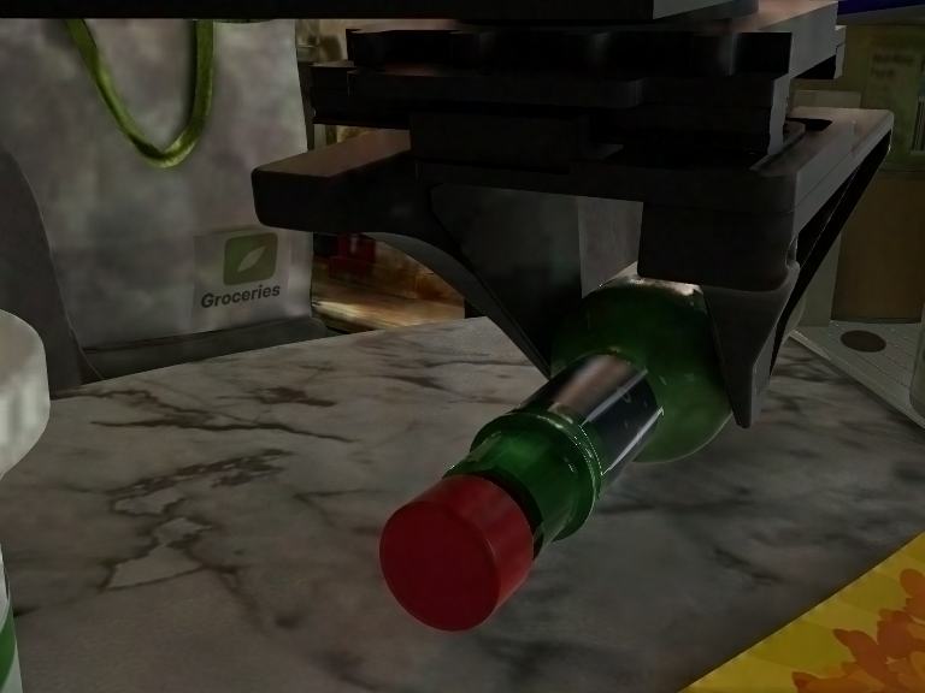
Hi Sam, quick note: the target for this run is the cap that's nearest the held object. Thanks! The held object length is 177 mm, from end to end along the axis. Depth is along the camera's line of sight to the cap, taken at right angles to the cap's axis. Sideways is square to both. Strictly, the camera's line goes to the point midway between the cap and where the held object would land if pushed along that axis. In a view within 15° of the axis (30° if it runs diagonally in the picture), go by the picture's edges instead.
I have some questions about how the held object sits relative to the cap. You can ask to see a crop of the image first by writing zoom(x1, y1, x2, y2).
zoom(390, 370, 680, 660)
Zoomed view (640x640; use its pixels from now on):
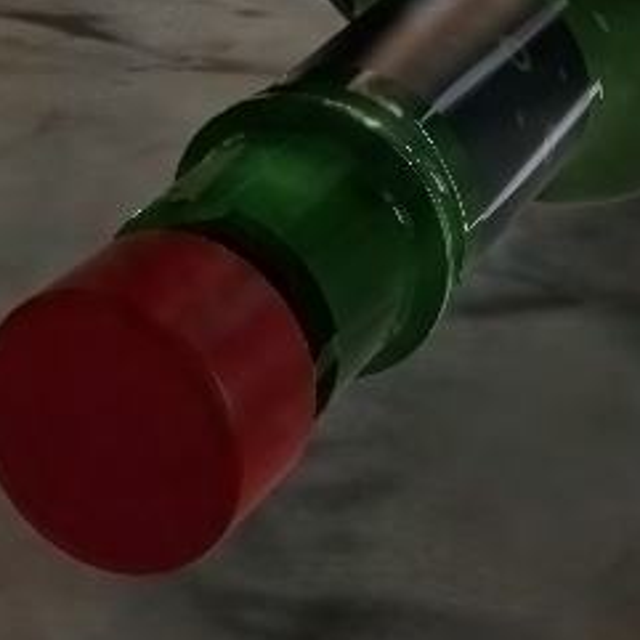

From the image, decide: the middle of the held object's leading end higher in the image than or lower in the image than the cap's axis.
higher

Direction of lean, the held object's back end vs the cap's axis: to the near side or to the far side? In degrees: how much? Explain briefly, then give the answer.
Leading end at (214, 325)
50 mm back along its center line: (444, 107)
If it were straight, that would be at (437, 140)
The difference has a component of 26.7 px to the near side
At about 8.68 px/mm, that's 26.7 / 8.68 = 3.1 mm
Its back end leans asin(3.1 / 50) = 4° that way, so its leading end points to the far side
Final answer: 4° to the near side

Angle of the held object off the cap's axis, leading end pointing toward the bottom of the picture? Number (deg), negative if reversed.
2

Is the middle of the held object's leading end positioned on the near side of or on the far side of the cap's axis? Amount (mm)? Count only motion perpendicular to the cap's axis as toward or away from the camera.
2.0 mm to the near side

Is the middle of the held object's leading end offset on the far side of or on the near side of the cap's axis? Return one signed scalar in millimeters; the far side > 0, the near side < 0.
-2.0

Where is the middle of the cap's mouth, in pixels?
(185, 365)

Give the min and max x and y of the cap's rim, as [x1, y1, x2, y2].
[66, 234, 311, 495]

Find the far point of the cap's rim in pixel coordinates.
(102, 435)

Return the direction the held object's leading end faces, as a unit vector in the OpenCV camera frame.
[-0.49, 0.29, -0.82]

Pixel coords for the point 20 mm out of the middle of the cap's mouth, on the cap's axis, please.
(290, 277)

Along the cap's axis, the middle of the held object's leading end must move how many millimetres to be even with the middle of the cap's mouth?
3.9 mm

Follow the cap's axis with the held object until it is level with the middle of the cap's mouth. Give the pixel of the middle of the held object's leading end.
(192, 343)

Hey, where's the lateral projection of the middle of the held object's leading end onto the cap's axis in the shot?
(207, 347)

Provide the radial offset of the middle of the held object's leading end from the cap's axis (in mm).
2.2
